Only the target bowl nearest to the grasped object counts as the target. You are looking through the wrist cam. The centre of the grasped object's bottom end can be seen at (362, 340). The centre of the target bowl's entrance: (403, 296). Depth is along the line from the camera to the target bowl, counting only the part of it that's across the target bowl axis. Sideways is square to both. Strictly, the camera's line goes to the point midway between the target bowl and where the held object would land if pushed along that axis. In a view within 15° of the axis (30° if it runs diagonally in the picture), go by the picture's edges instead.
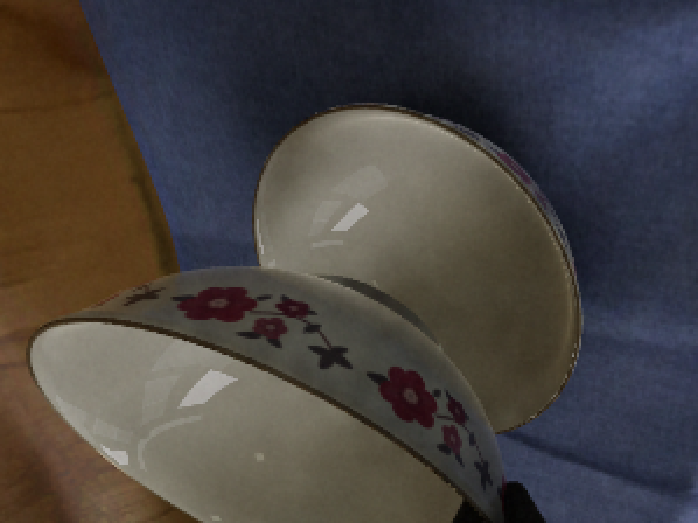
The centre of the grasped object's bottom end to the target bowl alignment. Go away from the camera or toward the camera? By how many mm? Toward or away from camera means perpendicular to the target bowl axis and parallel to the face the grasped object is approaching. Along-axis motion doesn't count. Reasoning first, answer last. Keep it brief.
Leading end at (362, 340), target bowl at (403, 296)
Gap along the axis ≈ 24.0 mm
Pushed straight in, it lands at (416, 287)
Its miss has a component of 16.2 px toward the camera
Scale that way ≈ 2.95 px/mm
Offset = 16.2 / 2.95 = 5.5 mm
Answer: 5.5 mm away
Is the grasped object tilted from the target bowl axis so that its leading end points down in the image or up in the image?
up
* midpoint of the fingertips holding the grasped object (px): (493, 514)
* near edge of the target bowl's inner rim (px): (514, 185)
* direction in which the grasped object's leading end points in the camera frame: [0.33, -0.75, 0.57]
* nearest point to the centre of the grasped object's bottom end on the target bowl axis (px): (348, 349)
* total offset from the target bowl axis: 5.6 mm
